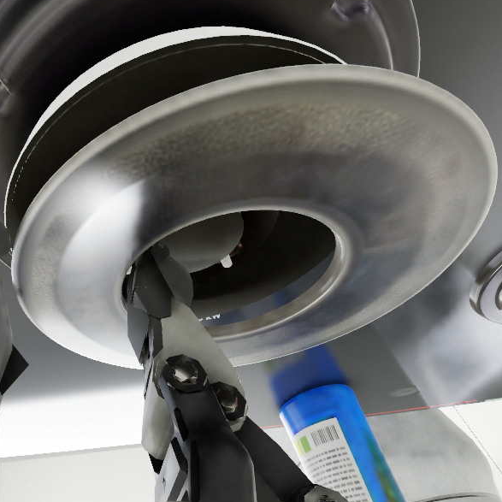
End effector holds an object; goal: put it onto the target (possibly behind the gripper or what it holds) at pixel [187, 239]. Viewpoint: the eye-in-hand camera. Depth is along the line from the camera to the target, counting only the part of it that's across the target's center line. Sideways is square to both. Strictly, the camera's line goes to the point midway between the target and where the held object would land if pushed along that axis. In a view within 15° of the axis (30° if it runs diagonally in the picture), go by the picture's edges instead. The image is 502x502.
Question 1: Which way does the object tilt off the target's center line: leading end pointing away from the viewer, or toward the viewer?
Toward
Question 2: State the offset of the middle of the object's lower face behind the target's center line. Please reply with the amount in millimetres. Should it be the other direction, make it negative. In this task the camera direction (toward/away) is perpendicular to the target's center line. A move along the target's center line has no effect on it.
-0.5
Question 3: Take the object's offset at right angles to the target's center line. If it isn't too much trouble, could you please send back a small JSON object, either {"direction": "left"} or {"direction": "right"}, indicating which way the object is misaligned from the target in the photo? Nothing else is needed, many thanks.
{"direction": "right"}
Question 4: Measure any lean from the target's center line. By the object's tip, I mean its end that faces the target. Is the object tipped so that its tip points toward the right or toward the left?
Its tip points toward the right.
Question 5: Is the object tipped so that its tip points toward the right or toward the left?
Its tip points toward the right.
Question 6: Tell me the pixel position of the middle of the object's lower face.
[221, 275]
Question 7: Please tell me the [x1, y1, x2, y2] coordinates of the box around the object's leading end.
[11, 64, 492, 365]
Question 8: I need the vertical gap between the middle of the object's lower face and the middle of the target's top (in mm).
20.5 mm
